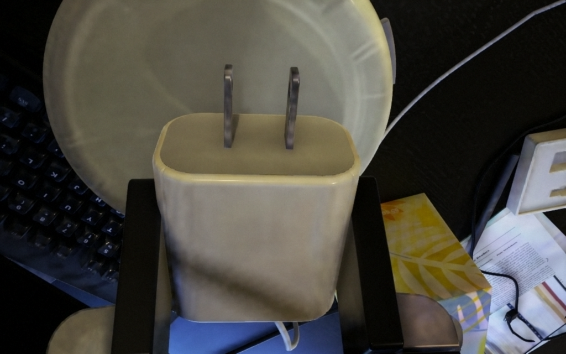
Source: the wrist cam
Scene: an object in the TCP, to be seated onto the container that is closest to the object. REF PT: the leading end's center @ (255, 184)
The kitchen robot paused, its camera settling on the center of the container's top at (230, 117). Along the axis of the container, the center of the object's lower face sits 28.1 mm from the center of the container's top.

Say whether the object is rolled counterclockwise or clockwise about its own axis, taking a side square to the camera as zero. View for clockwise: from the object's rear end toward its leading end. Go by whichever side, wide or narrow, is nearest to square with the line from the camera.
Clockwise

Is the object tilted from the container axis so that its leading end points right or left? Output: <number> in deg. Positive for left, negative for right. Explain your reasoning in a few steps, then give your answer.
Leading end at (255, 184)
20 mm back along its center line: (255, 236)
If it were straight, that would be at (264, 236)
The difference has a component of 8.3 px left
At about 4.44 px/mm, that's 8.3 / 4.44 = 1.9 mm
Its rear end leans asin(1.9 / 20) = 5° that way, so its leading end points right
So: -5

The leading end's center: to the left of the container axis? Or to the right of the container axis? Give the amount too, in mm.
Right, 4.1 mm

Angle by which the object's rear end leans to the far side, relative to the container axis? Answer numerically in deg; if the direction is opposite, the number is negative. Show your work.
Leading end at (255, 184)
20 mm back along its center line: (255, 236)
If it were straight, that would be at (264, 236)
The difference has a component of 1.0 px to the near side
At about 3.28 px/mm, that's 1.0 / 3.28 = 0.3 mm
Its rear end leans asin(0.3 / 20) = 1° that way, so its leading end points to the far side
So: -1

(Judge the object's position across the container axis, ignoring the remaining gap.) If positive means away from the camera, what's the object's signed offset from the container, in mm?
+6.0 mm

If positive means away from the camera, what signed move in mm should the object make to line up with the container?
-6.0 mm
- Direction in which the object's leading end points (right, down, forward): [-0.06, -0.56, 0.82]
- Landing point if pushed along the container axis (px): (246, 132)
